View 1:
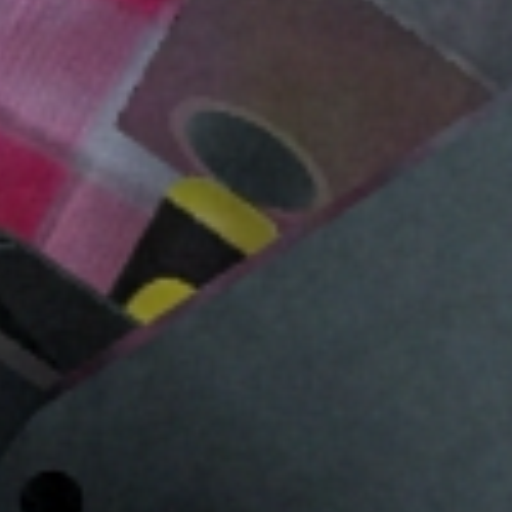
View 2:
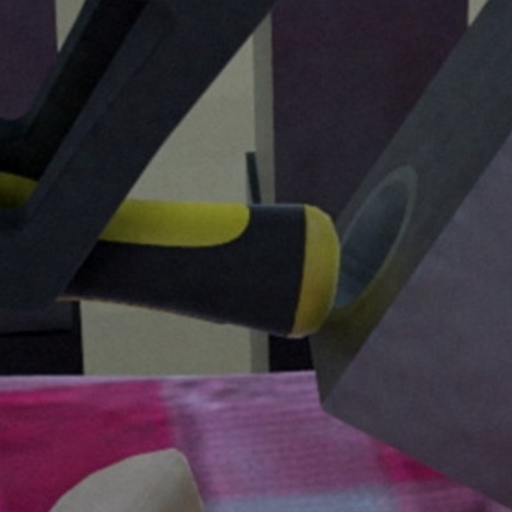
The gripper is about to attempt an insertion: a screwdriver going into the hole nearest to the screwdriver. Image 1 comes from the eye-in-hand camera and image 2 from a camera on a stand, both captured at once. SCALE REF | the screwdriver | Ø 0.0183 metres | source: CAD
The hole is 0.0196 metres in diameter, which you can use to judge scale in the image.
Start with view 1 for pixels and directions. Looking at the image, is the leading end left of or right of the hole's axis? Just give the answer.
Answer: Right

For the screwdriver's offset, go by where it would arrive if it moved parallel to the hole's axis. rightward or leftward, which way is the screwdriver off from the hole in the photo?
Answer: rightward

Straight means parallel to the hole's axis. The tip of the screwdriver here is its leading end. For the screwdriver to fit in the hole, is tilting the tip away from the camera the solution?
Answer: Yes

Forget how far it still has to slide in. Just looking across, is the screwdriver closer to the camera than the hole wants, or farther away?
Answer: farther away

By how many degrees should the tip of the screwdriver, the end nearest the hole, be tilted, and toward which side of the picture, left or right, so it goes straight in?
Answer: 2° to the left

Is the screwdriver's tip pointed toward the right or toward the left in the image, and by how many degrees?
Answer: Toward the right, 2°
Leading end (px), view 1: (243, 202)
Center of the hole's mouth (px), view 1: (249, 162)
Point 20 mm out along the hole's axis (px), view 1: (168, 279)
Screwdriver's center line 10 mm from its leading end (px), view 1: (199, 261)
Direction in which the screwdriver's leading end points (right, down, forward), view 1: [0.58, -0.80, -0.16]
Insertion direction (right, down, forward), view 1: [0.55, -0.80, 0.23]
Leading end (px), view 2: (332, 275)
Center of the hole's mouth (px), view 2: (369, 243)
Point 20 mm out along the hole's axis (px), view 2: (246, 176)
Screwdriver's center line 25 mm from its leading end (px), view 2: (152, 254)
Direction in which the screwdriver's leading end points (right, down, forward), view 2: [0.98, 0.11, 0.15]
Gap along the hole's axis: 3 mm
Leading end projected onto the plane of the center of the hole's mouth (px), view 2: (348, 283)
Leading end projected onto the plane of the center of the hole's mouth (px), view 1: (253, 187)

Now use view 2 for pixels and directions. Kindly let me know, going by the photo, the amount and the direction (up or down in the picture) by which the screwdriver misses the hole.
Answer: Down, 6 mm

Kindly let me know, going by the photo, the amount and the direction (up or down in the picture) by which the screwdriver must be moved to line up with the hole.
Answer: Up, 6 mm
